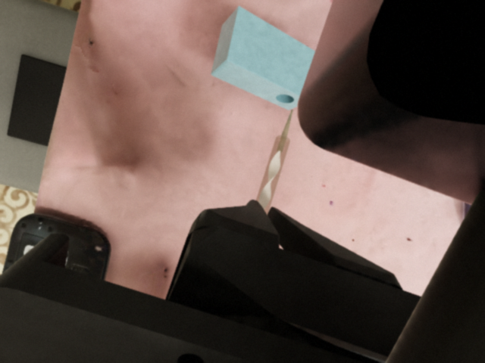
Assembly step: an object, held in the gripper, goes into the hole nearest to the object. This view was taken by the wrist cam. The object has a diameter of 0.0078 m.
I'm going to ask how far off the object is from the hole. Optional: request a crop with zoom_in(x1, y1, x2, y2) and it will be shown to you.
zoom_in(230, 60, 330, 160)
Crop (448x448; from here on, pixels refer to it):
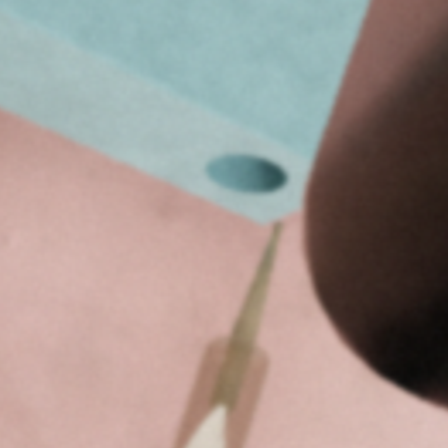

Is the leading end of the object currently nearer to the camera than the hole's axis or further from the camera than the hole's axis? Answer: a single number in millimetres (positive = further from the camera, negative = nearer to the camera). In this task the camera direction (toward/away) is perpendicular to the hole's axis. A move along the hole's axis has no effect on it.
2.6

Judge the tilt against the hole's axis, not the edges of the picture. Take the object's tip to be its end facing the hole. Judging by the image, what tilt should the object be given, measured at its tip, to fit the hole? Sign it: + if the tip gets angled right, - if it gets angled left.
-7°

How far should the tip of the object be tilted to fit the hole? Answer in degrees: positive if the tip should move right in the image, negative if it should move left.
-7°

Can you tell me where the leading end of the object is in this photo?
[279, 223]

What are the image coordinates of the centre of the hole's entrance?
[246, 174]

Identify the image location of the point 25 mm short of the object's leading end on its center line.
[219, 414]

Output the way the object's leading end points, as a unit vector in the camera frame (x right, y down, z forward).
[0.31, -0.92, 0.23]

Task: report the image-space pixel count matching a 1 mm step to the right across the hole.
8.7

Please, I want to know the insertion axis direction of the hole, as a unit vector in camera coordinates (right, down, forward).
[0.19, -0.97, 0.18]

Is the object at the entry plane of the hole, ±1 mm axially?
no

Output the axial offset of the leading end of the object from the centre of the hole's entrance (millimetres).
4.2 mm

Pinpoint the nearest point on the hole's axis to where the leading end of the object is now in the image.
[240, 207]

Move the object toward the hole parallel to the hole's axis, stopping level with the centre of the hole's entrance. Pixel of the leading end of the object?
[285, 190]
